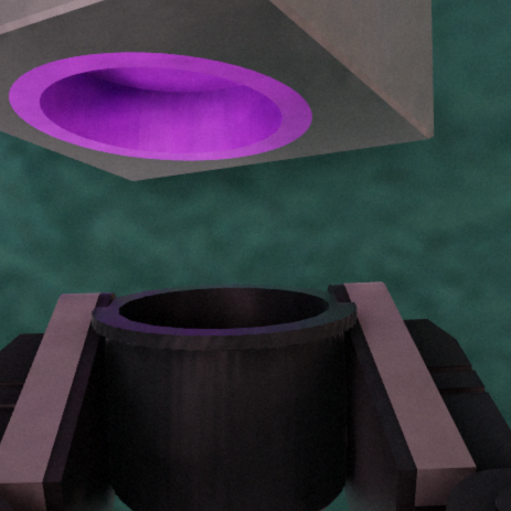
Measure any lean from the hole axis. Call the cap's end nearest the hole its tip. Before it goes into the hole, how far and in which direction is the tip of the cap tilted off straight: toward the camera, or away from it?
17° toward the camera
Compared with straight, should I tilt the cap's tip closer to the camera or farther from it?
Farther from the camera.
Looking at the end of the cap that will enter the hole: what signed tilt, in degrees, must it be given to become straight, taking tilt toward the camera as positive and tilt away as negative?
-17°
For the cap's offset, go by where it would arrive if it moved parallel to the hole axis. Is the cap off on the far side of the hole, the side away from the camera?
No
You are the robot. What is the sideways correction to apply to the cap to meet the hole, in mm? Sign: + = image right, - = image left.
-9.3 mm
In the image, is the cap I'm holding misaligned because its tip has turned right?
No
